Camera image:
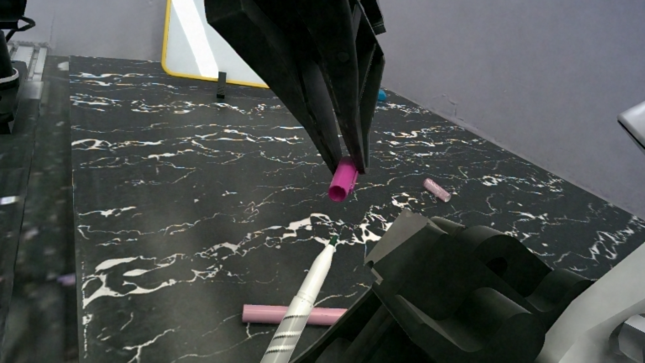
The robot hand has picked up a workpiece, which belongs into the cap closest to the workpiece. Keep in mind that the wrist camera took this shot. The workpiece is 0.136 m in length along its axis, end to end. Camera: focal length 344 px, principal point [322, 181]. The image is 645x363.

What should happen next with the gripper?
Swing the workpiece's rear end 7° right and 28° towards the camera, pivoting on its leading end. Move the workpiece 6.6 mm left and 8.1 mm towards the camera. Then guide it straight in.
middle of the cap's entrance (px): [337, 193]
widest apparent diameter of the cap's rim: 17 px
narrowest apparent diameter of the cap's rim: 14 px
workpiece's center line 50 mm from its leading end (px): [289, 331]
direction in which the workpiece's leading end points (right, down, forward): [0.43, -0.75, 0.50]
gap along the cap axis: 24.5 mm
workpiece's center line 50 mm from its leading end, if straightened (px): [312, 313]
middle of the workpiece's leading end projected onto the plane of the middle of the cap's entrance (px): [344, 209]
